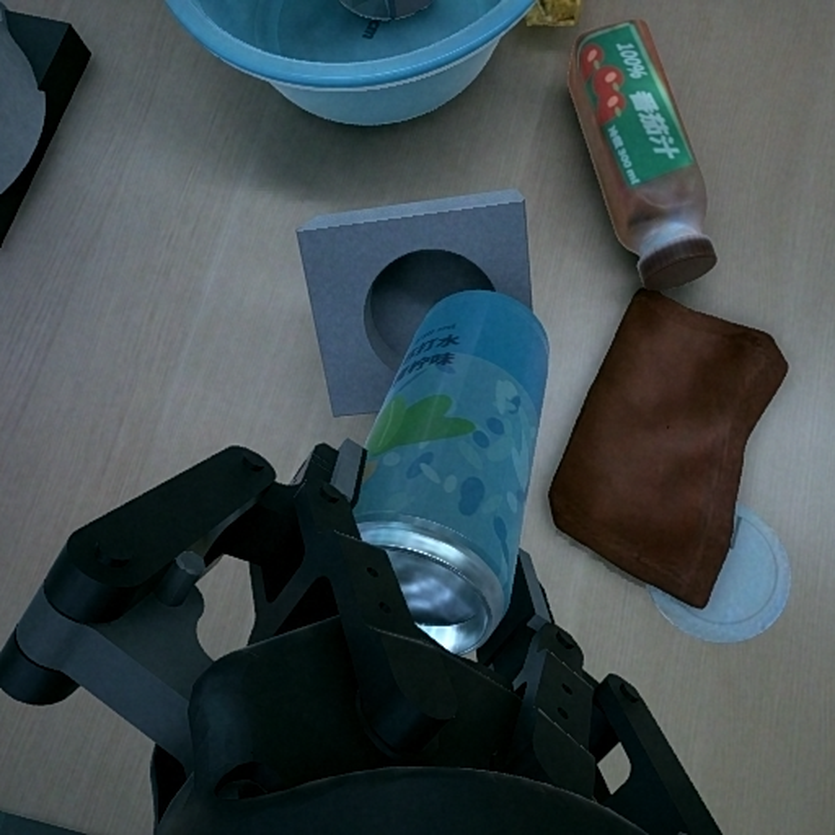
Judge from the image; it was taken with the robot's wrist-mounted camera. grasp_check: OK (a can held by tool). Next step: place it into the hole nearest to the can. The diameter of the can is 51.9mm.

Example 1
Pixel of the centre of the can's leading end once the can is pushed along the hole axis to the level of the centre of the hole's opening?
[481, 335]
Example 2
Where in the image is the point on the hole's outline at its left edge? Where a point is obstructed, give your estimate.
[363, 317]
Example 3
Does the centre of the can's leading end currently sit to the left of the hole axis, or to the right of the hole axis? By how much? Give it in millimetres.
20.4 mm right
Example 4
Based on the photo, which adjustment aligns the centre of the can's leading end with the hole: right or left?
left
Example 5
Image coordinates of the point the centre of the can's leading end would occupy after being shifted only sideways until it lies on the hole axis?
[430, 330]
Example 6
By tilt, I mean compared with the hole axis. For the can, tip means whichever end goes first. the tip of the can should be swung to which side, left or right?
left
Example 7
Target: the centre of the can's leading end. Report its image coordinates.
[482, 348]
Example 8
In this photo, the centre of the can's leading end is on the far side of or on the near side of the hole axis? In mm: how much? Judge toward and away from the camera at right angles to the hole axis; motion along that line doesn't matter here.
6.8 mm to the far side
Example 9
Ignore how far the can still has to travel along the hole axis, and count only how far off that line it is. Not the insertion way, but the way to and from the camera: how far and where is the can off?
6.8 mm too far from the camera
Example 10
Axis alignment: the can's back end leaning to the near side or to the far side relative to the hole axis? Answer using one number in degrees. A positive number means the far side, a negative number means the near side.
+16
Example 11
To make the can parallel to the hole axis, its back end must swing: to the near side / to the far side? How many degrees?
16° to the near side
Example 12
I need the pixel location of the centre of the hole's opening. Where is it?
[431, 318]
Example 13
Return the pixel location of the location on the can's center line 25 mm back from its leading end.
[471, 386]
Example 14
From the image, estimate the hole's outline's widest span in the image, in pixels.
138
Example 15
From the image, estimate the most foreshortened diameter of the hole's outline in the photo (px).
133
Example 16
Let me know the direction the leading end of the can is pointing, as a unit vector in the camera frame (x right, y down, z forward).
[0.24, -0.62, 0.75]
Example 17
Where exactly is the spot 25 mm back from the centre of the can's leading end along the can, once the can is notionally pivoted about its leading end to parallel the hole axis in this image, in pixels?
[484, 370]
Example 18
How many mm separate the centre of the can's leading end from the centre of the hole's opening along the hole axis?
Hard to tell from this far: roughly 0 to 21 mm. A closer look would settle it.
